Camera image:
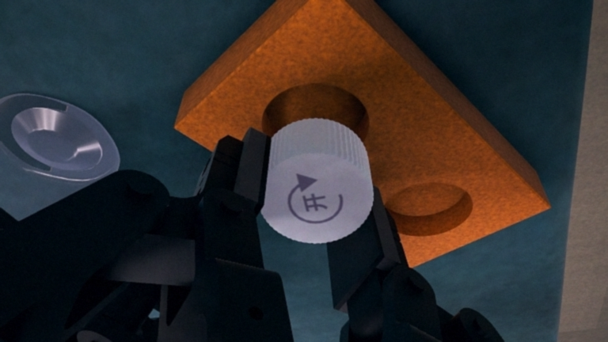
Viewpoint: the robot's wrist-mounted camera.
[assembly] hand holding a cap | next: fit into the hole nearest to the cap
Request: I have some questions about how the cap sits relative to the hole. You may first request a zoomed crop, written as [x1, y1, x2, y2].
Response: [170, 0, 420, 250]
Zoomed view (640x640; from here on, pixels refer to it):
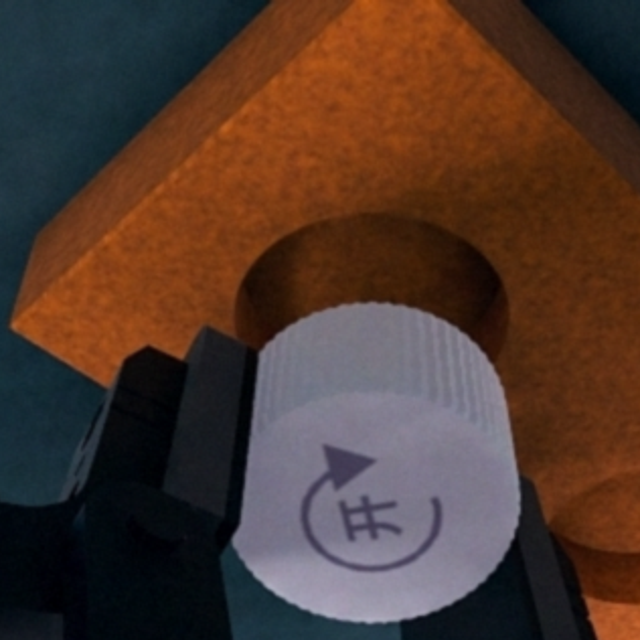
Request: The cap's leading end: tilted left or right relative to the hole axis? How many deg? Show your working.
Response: Leading end at (371, 421)
10 mm back along its center line: (371, 470)
If it were straight, that would be at (370, 486)
The difference has a component of 0.4 px right
At about 9.0 px/mm, that's 0.4 / 9.0 = 0.0 mm
Its rear end leans asin(0.0 / 10) = 0° that way
=> 0 deg
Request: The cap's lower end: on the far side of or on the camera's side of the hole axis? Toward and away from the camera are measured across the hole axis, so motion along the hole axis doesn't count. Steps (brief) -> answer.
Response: Leading end at (371, 421), hole at (371, 324)
Gap along the axis ≈ 21.2 mm
Pushed straight in, it lands at (371, 301)
Its miss has a component of 23.0 px towards the camera
Scale that way ≈ 5.73 px/mm
Offset = 23.0 / 5.73 = 4.0 mm
=> camera's side
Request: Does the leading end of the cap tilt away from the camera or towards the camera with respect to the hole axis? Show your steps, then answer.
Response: Leading end at (371, 421)
10 mm back along its center line: (371, 470)
If it were straight, that would be at (370, 486)
The difference has a component of 14.2 px towards the camera
At about 5.81 px/mm, that's 14.2 / 5.81 = 2.4 mm
Its rear end leans asin(2.4 / 10) = 14° that way, so its leading end points away from the camera
=> away
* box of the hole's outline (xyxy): [233, 213, 509, 418]
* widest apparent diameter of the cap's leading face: 270 px
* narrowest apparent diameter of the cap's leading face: 226 px
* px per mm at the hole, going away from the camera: 5.6
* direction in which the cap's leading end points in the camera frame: [0.02, -0.55, 0.83]
